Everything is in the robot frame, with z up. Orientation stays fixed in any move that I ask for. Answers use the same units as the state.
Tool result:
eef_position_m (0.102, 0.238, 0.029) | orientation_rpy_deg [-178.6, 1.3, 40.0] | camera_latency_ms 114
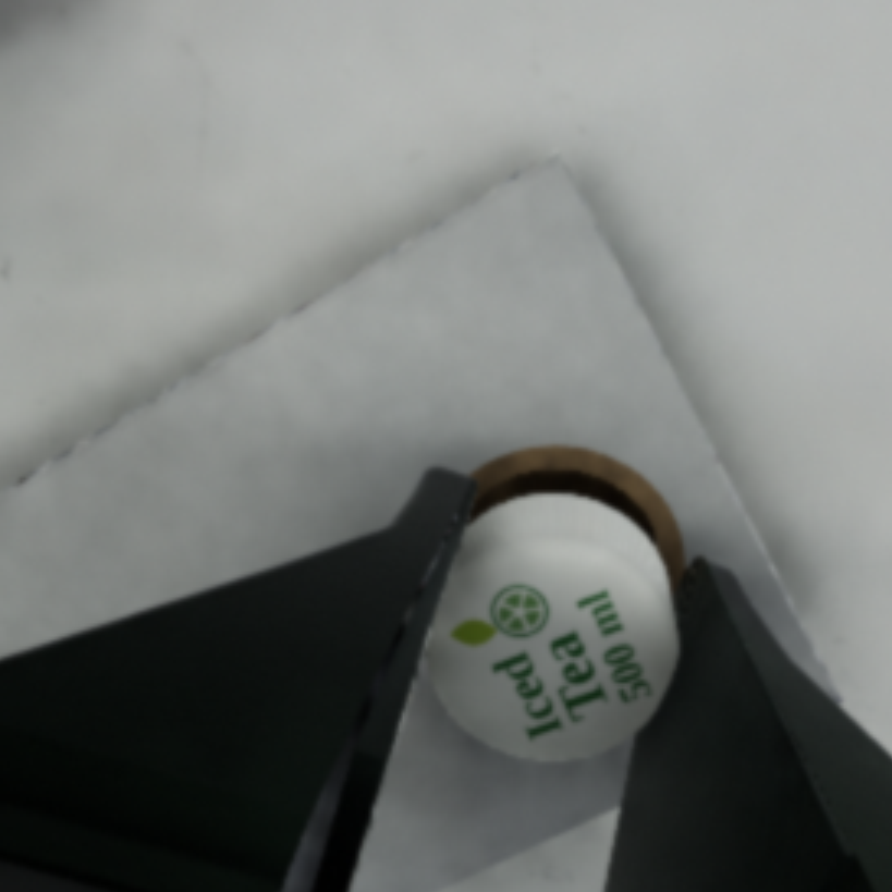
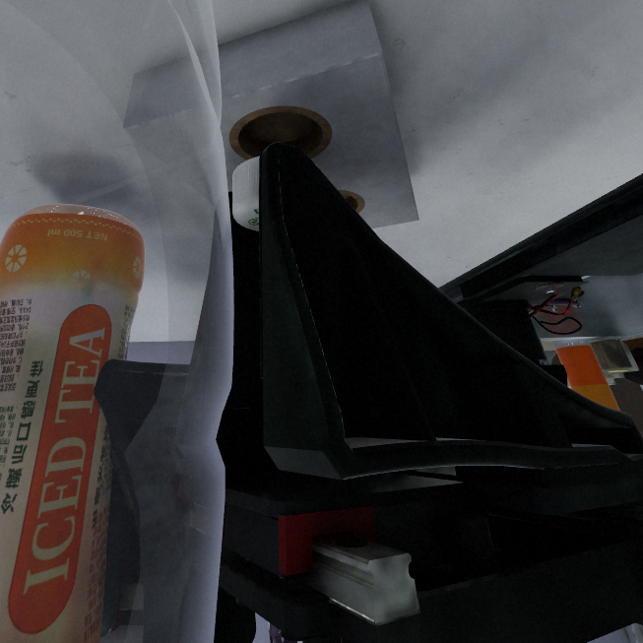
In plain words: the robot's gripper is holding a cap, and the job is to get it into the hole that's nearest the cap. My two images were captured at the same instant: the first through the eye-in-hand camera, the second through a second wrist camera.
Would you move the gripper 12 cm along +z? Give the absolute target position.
(0.102, 0.238, 0.149)
